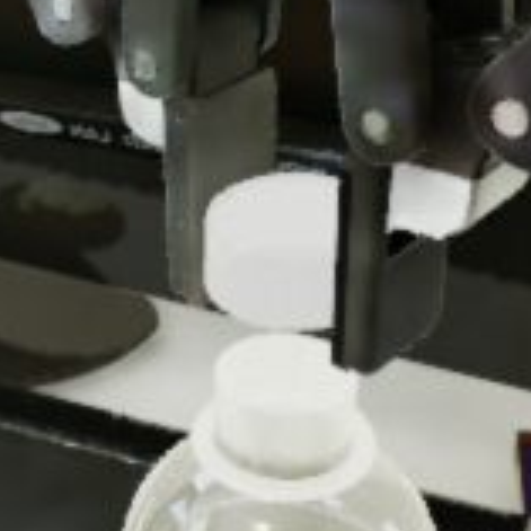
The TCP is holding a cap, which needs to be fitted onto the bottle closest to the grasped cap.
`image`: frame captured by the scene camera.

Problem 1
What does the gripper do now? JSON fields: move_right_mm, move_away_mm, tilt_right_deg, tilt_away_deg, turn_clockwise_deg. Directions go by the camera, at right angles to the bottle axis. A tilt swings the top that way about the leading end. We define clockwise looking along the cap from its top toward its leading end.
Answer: {"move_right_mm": -0.9, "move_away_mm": -2.1, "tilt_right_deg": 0, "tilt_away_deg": 0, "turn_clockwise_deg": 0}
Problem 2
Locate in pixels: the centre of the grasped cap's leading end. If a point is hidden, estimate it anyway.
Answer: [293, 282]
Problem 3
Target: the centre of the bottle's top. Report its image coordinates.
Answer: [285, 371]
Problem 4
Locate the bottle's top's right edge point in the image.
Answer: [357, 375]
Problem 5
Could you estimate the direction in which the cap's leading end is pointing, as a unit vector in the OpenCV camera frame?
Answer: [0.09, 0.85, 0.52]
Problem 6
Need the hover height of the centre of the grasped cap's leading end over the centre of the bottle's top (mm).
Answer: 16.7
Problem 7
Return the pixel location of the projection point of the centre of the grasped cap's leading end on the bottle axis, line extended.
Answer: [288, 288]
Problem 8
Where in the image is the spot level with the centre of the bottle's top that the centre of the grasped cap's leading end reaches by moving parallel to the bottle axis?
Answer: [290, 364]
